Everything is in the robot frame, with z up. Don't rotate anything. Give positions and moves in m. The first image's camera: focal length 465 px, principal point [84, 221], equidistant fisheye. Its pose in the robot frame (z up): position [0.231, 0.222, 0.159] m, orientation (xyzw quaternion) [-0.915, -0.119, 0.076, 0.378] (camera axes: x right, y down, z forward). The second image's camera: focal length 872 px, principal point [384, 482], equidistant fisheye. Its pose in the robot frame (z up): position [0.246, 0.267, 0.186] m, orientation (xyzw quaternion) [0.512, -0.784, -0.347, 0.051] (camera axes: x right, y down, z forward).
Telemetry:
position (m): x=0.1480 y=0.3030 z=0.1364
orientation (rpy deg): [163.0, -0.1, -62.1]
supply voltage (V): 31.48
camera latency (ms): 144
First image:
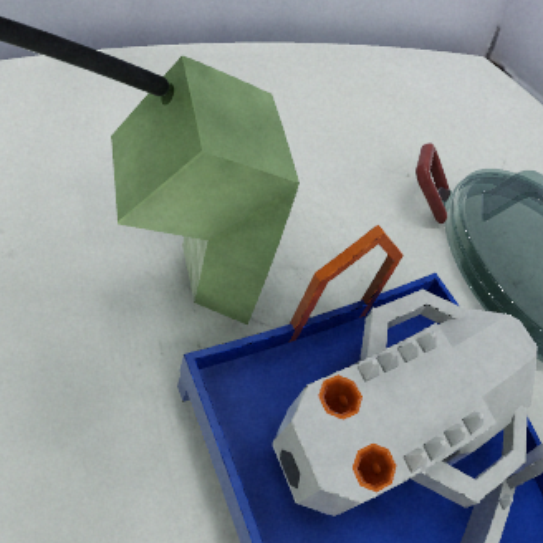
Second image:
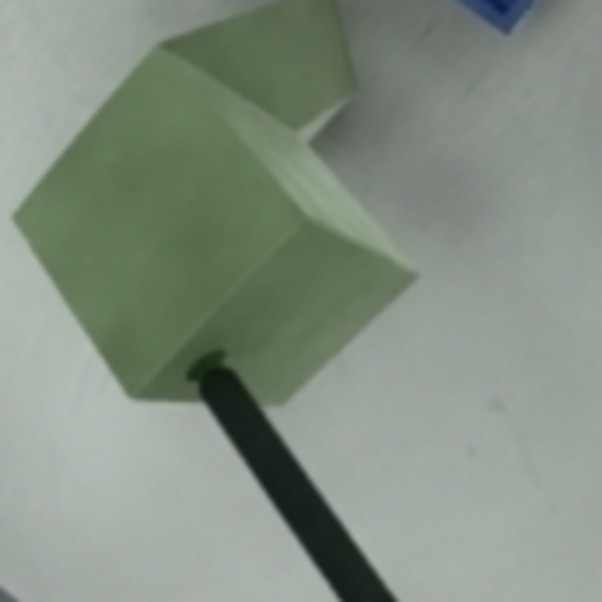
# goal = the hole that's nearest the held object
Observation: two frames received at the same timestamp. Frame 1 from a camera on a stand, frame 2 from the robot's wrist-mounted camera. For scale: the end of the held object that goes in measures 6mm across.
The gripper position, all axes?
x=0.1480 y=0.3030 z=0.1364
